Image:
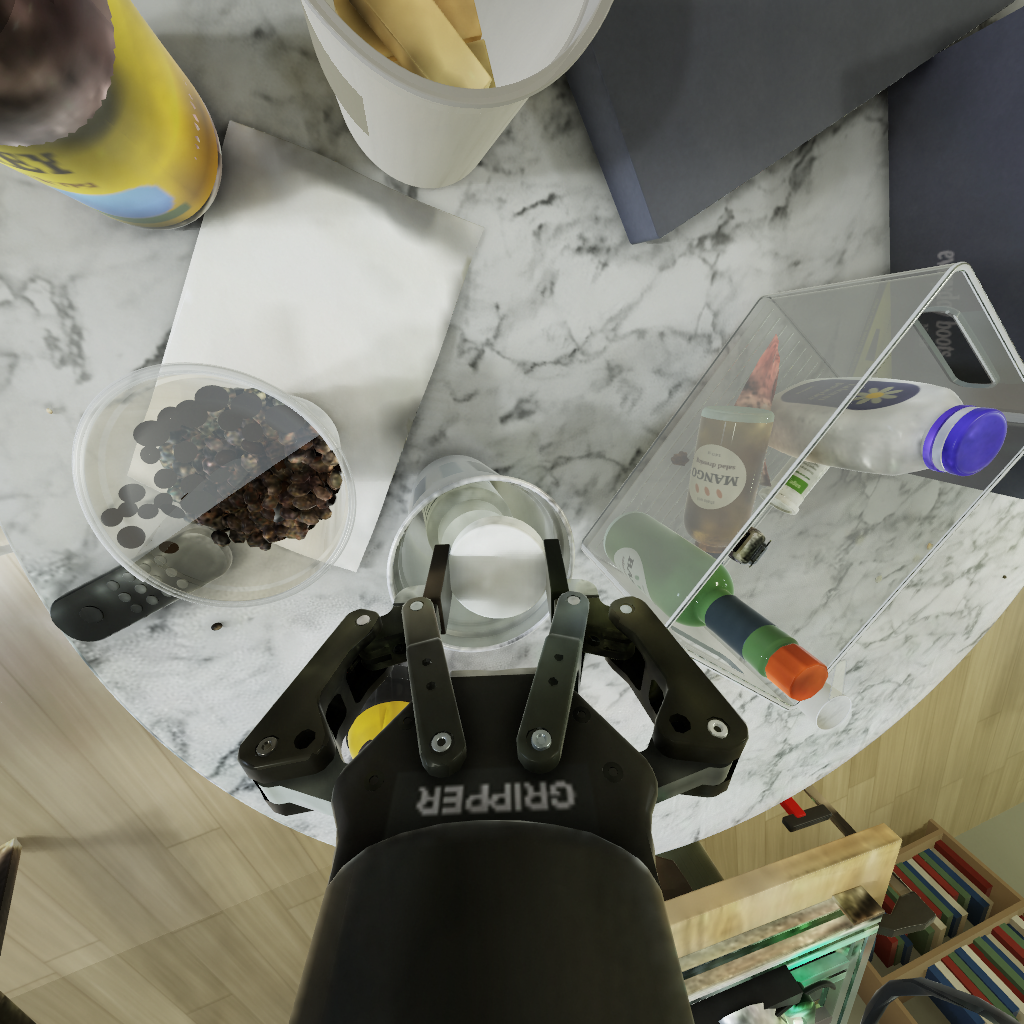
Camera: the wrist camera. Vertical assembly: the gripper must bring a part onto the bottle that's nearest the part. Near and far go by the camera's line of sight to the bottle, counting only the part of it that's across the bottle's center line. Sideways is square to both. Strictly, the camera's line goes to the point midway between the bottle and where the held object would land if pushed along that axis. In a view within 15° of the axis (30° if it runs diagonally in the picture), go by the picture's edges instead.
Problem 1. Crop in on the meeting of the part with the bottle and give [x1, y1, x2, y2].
[380, 440, 580, 640]
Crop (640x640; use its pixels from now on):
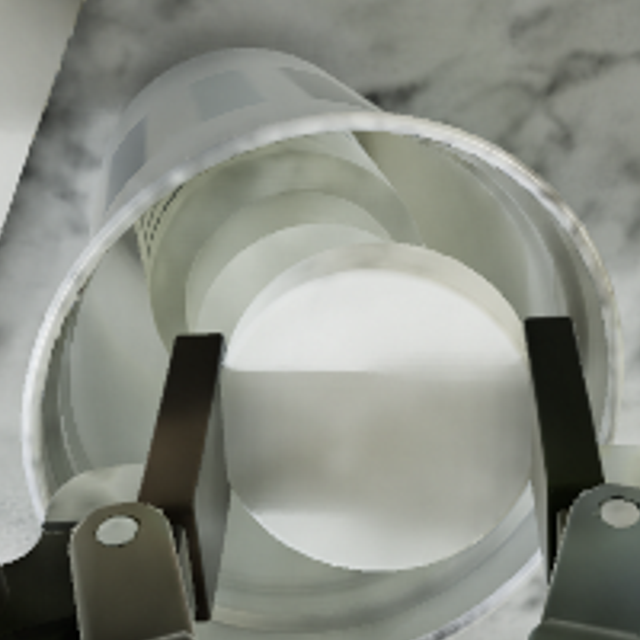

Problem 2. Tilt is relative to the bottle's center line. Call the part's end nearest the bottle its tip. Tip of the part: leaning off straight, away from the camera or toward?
Away

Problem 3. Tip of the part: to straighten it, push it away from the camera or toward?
Toward

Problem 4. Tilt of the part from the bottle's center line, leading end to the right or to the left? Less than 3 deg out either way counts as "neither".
Right

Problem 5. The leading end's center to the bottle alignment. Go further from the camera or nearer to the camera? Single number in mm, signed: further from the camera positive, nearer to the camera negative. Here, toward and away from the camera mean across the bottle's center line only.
3.3

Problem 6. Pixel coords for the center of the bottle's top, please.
(314, 334)

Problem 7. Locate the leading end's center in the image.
(380, 390)

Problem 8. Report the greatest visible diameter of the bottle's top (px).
238

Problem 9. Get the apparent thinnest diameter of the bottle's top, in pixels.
211

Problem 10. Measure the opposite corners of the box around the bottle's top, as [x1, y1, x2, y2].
[196, 224, 428, 439]

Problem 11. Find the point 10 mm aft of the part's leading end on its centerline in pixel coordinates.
(378, 419)

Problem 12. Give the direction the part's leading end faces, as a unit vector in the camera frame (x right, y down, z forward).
[0.01, -0.29, 0.96]

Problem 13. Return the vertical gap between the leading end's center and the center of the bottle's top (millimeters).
33.5

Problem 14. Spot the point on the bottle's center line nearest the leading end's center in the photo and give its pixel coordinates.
(355, 424)

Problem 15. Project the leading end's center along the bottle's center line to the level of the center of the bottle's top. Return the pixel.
(336, 304)
